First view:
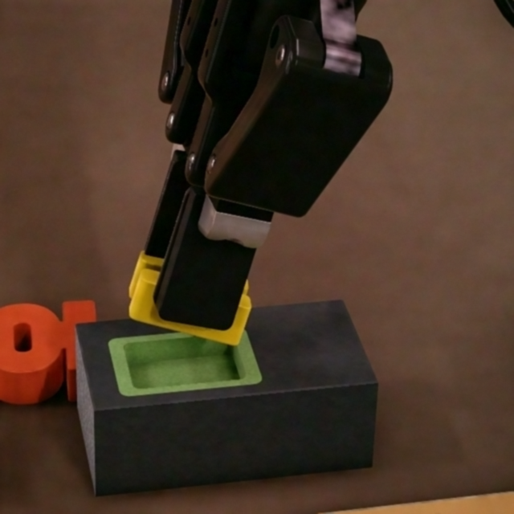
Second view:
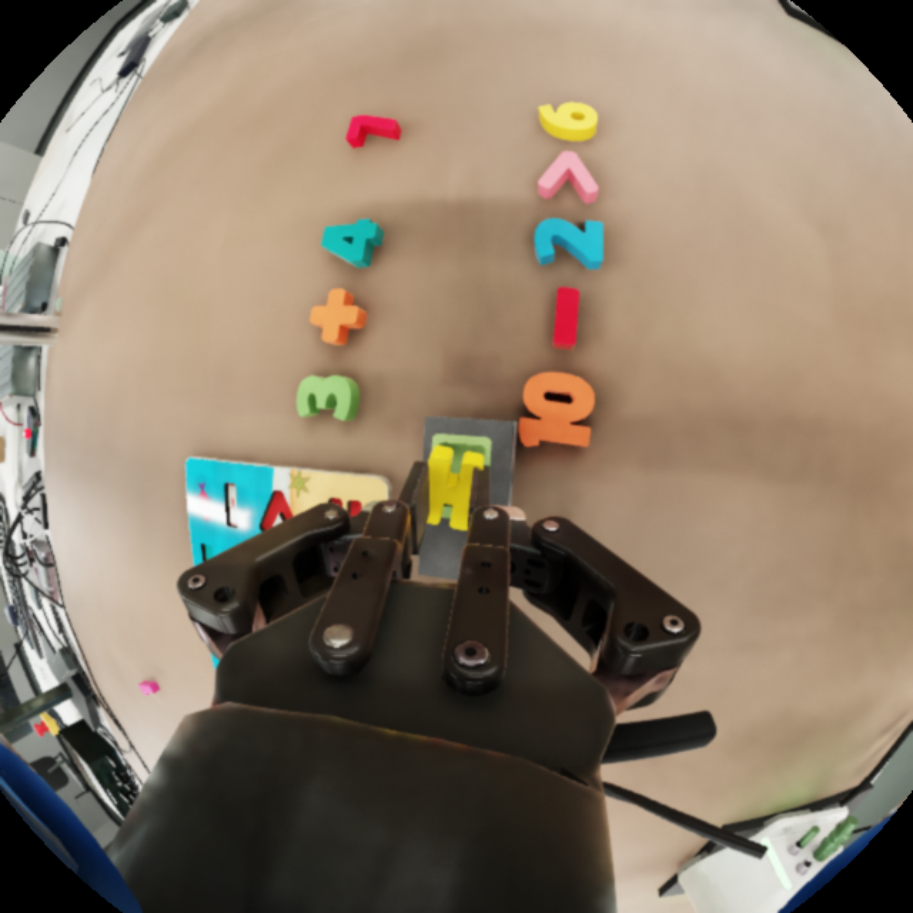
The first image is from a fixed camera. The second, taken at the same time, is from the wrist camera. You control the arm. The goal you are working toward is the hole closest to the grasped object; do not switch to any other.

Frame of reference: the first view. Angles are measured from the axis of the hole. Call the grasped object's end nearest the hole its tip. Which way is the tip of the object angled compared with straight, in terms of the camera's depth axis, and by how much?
Toward the camera, 10°
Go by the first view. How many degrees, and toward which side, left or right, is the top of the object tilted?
16 degrees, right
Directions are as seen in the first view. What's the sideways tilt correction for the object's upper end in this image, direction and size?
Left, 16°
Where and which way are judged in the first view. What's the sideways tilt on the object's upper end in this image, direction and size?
Right, 16°
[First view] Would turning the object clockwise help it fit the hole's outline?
No.
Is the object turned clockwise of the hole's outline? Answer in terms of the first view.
Yes.
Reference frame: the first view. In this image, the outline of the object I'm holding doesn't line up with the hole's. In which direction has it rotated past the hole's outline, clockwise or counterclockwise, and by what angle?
Clockwise, 9°.
